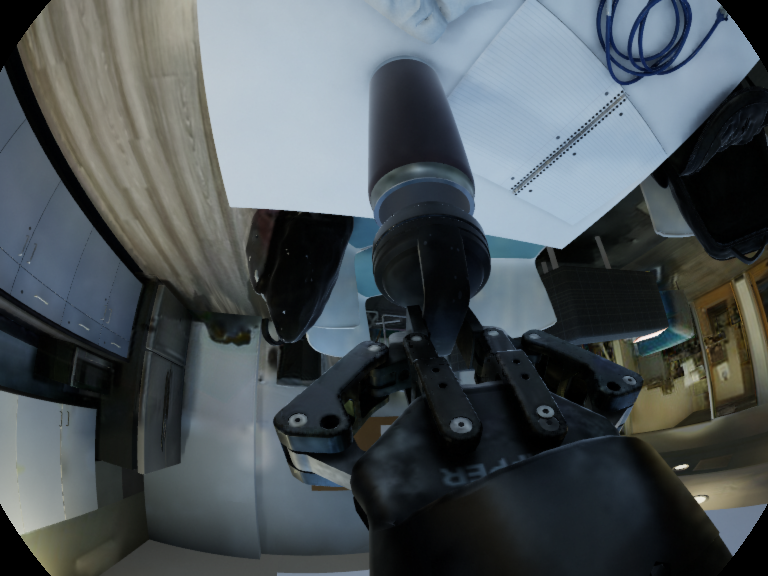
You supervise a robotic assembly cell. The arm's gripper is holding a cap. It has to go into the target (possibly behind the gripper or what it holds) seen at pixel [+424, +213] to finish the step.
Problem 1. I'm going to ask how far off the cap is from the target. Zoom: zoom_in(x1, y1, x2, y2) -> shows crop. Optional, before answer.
zoom_in(280, 100, 540, 360)
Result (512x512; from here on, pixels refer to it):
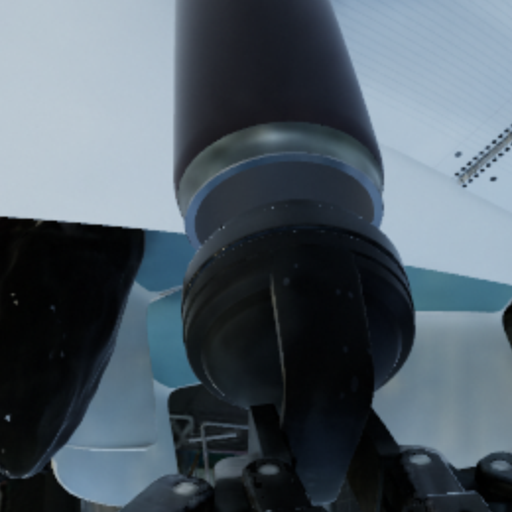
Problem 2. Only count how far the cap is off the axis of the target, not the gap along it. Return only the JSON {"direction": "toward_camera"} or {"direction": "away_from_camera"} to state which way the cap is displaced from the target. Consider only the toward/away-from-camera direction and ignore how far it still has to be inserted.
{"direction": "toward_camera"}
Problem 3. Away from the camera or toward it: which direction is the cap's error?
Toward the camera.
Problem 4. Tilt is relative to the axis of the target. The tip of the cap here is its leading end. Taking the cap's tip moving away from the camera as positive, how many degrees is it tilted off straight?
14°
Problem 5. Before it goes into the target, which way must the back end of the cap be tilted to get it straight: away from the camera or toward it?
The back end must be tilted 14° away from the camera.
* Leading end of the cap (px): (292, 279)
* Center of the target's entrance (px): (285, 223)
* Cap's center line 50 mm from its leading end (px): (307, 394)
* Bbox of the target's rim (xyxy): [194, 160, 373, 273]
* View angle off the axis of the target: 52°
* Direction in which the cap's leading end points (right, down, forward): [0.01, -0.78, 0.62]
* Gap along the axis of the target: 29.6 mm
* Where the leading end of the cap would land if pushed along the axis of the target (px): (284, 214)
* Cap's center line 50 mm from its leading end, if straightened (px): (307, 413)
